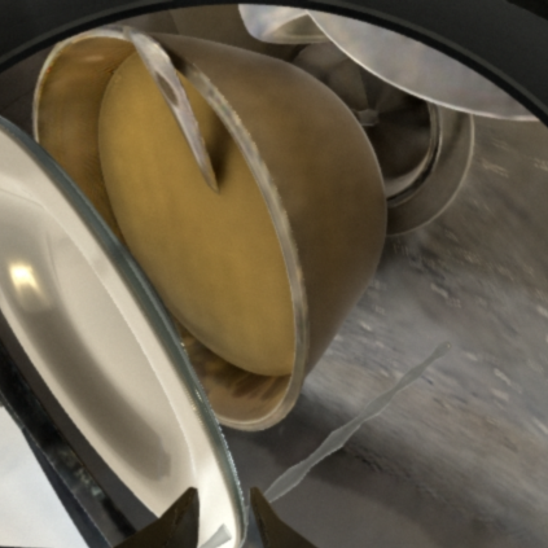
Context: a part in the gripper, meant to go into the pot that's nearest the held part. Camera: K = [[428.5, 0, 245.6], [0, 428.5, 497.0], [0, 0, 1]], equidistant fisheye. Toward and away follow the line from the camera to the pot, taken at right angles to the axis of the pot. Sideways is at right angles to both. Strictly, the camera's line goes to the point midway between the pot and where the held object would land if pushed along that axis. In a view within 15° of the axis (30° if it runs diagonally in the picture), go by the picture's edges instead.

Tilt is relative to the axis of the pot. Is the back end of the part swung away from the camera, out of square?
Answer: No
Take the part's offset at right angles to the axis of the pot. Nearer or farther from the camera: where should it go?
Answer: nearer
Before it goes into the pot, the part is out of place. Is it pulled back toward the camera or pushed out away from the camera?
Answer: Pushed out
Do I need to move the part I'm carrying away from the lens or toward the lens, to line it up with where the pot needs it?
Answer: I need to move it toward the lens.
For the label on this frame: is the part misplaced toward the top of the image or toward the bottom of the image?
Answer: Bottom
